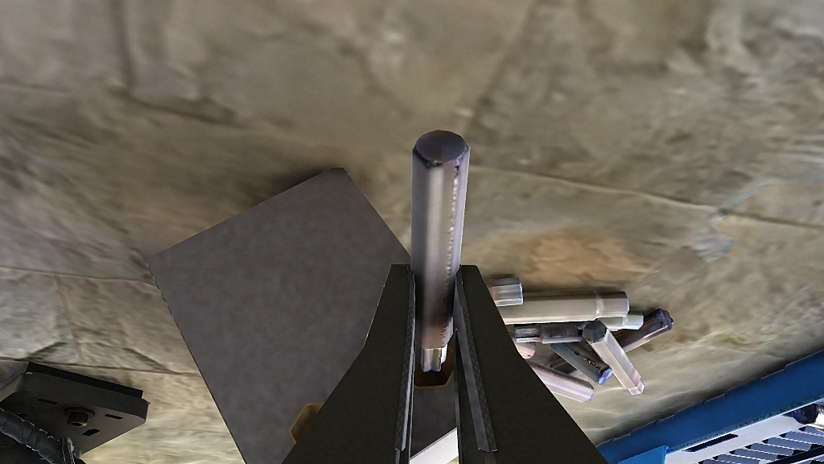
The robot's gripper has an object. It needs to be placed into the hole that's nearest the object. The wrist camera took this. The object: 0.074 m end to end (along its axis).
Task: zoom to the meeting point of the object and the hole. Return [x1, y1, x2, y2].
[350, 270, 490, 410]
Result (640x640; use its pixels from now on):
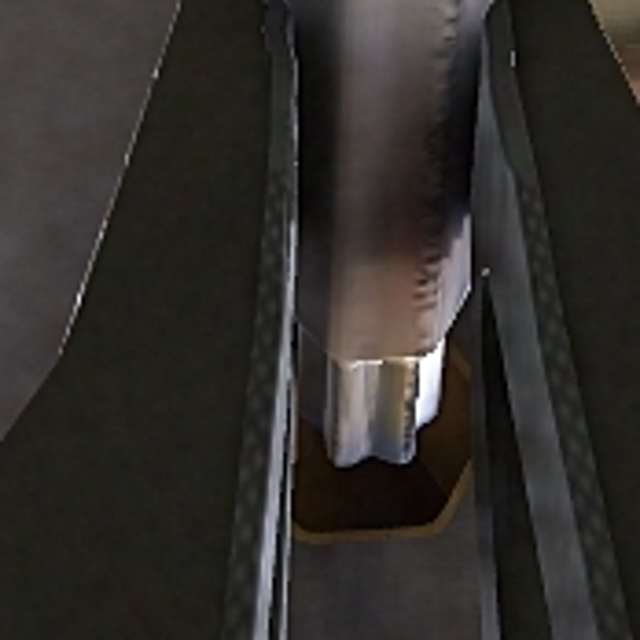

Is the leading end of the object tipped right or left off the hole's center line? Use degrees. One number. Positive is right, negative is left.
-1

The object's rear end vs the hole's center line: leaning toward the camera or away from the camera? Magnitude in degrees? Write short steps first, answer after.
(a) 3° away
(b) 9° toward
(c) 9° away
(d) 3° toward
Leading end at x=367, y=416
30 mm back along its center line: x=383, y=100
If it were straight, that would be at x=375, y=179
The difference has a component of 82.6 px away from the camera
At about 17.49 px/mm, that's 82.6 / 17.49 = 4.7 mm
Its rear end leans asin(4.7 / 30) = 9° that way, so its leading end points toward the camera
So: c

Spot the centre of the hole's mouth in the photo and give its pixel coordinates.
x=362, y=423

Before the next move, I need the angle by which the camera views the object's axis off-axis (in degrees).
32

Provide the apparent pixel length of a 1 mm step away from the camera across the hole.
16.0

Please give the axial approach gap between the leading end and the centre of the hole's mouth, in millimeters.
1.4

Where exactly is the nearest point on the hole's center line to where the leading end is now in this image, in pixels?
x=363, y=414

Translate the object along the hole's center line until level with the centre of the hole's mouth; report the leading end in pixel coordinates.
x=366, y=425
